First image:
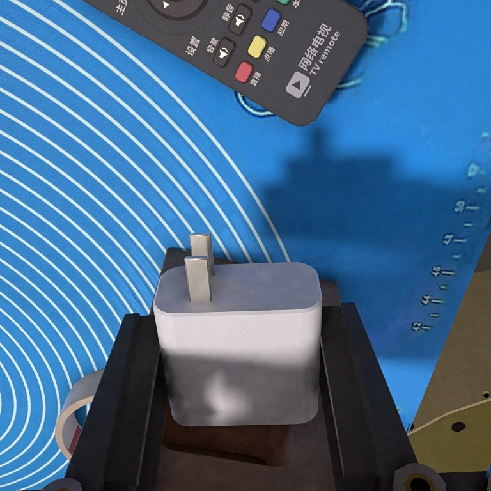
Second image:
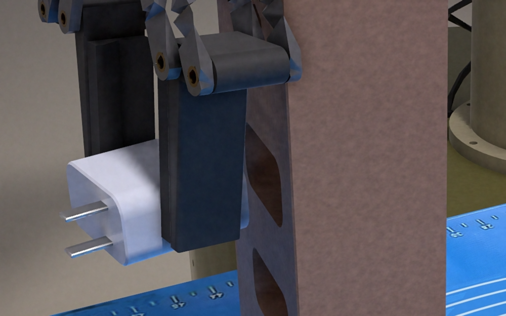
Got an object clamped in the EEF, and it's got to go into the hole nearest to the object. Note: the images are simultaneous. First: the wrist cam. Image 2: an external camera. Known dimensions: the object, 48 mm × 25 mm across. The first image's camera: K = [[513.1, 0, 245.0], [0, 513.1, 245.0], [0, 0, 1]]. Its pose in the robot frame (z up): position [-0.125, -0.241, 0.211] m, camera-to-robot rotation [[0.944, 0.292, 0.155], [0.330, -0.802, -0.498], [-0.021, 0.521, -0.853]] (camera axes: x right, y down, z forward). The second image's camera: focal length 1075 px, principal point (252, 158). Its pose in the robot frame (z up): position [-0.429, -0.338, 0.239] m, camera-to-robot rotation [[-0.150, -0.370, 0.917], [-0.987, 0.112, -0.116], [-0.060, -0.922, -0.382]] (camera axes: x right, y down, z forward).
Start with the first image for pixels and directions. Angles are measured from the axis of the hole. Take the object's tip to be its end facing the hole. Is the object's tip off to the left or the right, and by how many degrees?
The right, 15.3°

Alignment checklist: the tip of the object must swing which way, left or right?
left

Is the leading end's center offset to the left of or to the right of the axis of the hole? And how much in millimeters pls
2 mm right

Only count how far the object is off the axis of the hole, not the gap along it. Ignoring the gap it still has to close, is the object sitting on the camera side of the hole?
No

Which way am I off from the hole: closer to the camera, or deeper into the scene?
Deeper into the scene.
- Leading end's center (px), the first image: (244, 395)
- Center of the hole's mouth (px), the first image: (226, 426)
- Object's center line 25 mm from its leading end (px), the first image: (241, 338)
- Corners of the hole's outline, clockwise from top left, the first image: (164, 387), (291, 409), (295, 470), (152, 447)
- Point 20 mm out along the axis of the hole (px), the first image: (239, 387)
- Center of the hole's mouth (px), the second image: (262, 172)
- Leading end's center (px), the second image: (214, 177)
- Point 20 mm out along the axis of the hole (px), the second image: (206, 181)
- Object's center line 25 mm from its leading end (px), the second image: (149, 196)
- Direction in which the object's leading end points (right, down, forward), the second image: [0.86, -0.25, 0.45]
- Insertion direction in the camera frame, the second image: [0.96, -0.15, 0.21]
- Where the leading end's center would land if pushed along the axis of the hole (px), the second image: (260, 170)
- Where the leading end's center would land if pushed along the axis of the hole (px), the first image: (233, 427)

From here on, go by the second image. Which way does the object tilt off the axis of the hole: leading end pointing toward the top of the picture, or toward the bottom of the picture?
Up

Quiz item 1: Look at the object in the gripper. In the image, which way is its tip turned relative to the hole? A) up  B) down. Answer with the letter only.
A
